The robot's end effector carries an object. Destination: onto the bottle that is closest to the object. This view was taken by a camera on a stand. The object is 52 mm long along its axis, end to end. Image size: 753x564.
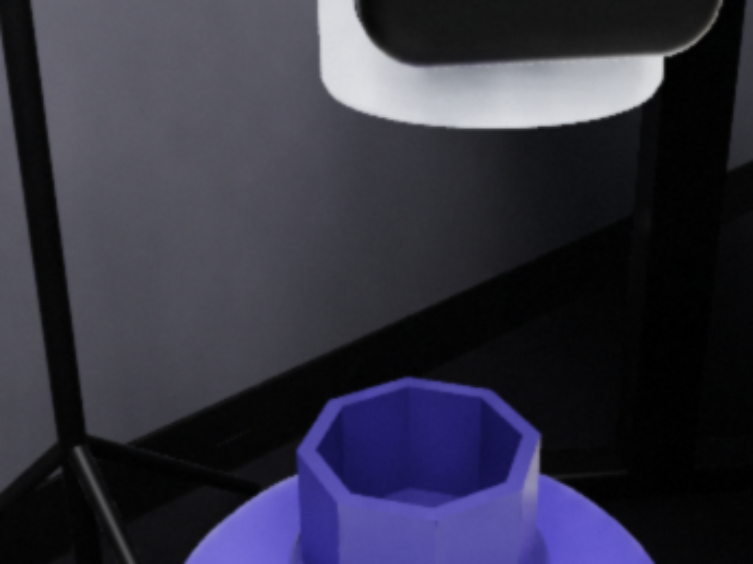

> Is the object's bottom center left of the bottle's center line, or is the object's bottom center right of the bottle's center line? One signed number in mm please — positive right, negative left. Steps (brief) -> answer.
Bottom at (491, 79), bottle at (421, 442)
Gap along the axis ≈ 29.6 mm
Pushed straight on, it lands at (481, 417)
Its miss has a component of 59.6 px right
Scale that way ≈ 12.08 px/mm
Offset = 59.6 / 12.08 = 4.9 mm
Answer: +4.9
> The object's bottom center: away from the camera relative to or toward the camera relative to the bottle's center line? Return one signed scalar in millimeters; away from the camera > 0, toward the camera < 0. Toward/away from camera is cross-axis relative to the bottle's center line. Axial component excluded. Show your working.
Bottom at (491, 79), bottle at (421, 442)
Gap along the axis ≈ 29.6 mm
Pushed straight on, it lands at (481, 417)
Its miss has a component of 25.9 px away from the camera
Scale that way ≈ 6.94 px/mm
Offset = 25.9 / 6.94 = 3.7 mm
Answer: +3.7
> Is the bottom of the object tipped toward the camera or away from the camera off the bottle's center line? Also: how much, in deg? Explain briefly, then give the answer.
If it were straight, the object would be seen about 73° from end-on
It's seen about 75° from end-on
Its top leans 75 - 73 = 2° away from the camera, so its bottom points toward the camera
Answer: toward, 2°
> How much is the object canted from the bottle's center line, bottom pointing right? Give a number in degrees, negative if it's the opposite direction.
+1
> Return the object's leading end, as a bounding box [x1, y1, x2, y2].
[322, 41, 661, 130]
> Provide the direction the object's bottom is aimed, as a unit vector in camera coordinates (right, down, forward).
[0.01, 0.94, 0.35]
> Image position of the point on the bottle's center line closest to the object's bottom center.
(423, 94)
